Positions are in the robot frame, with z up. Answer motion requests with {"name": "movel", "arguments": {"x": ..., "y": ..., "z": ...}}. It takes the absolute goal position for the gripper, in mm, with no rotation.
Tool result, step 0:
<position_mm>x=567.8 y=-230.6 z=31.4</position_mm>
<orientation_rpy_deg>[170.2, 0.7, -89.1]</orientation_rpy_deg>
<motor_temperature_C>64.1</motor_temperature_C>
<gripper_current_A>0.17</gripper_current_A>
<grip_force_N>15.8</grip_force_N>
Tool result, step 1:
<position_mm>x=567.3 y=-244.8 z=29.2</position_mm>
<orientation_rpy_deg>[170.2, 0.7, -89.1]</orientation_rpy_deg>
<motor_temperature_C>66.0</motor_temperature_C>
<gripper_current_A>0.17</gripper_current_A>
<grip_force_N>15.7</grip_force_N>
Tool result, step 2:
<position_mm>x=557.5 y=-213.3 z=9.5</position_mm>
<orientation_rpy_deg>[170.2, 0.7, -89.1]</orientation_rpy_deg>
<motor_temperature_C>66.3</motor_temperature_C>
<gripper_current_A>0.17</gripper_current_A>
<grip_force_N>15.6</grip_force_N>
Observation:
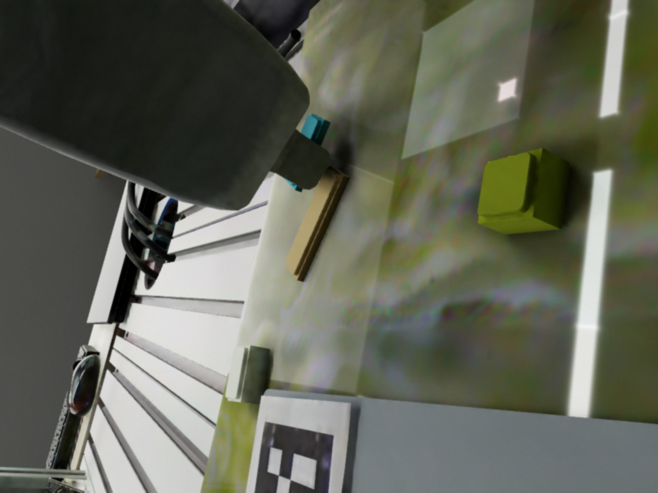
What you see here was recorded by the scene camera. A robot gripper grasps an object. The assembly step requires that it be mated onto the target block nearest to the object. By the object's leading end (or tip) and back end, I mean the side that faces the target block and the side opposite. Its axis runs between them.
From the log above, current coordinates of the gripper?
x=557.5 y=-213.3 z=9.5
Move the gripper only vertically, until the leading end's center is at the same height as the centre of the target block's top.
{"name": "movel", "arguments": {"x": 557.5, "y": -213.3, "z": 5.4}}
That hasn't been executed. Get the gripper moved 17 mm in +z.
{"name": "movel", "arguments": {"x": 557.5, "y": -213.3, "z": 26.5}}
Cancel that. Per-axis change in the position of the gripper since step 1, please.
x=-9.8 y=31.5 z=-19.7
